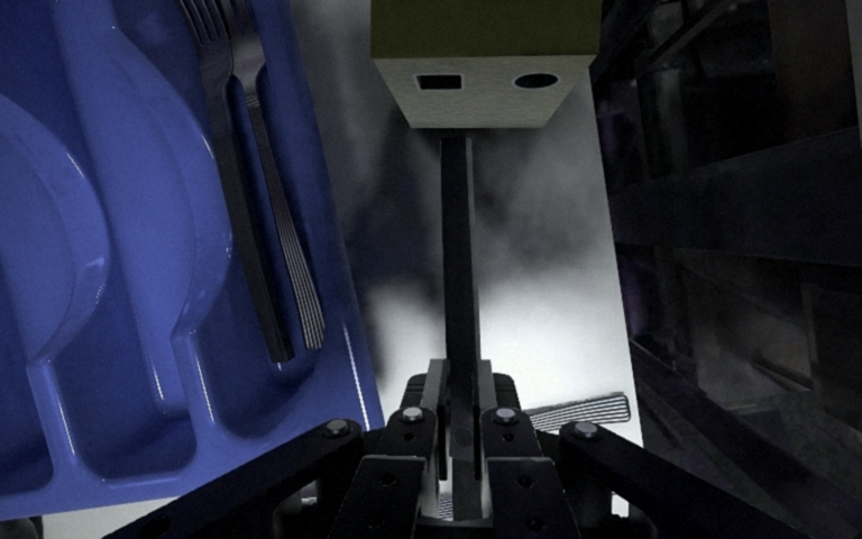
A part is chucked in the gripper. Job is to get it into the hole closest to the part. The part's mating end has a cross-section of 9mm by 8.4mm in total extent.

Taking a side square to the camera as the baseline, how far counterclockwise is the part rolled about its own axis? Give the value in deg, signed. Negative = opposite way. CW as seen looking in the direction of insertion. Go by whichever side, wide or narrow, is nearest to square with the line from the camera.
16

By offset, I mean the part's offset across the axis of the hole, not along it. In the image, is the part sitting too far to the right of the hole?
Yes

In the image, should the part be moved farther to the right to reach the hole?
No

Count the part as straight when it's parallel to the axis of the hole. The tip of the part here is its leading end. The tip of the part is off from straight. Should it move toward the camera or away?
away

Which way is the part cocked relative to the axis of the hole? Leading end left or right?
Left

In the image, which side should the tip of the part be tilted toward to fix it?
Right

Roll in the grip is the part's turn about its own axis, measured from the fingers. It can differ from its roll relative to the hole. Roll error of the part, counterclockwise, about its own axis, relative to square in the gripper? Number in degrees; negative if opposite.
15

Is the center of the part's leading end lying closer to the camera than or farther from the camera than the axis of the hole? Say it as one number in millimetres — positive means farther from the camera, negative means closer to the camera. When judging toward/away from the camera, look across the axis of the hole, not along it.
0

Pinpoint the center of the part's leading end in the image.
(456, 138)

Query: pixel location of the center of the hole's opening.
(439, 82)

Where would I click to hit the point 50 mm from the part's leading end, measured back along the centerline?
(461, 289)

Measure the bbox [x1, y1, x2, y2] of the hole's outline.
[415, 74, 461, 89]

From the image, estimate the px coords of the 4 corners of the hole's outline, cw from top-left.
(415, 75), (461, 74), (461, 89), (420, 89)

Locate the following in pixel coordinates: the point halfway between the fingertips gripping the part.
(461, 384)

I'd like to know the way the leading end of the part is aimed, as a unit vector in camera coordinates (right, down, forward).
[-0.05, -0.99, -0.14]

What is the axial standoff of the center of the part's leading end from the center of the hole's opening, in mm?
18 mm

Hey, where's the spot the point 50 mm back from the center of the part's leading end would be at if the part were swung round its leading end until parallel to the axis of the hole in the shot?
(452, 290)

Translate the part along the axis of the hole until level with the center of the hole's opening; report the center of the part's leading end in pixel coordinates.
(457, 82)

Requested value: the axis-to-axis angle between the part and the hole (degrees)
4 deg
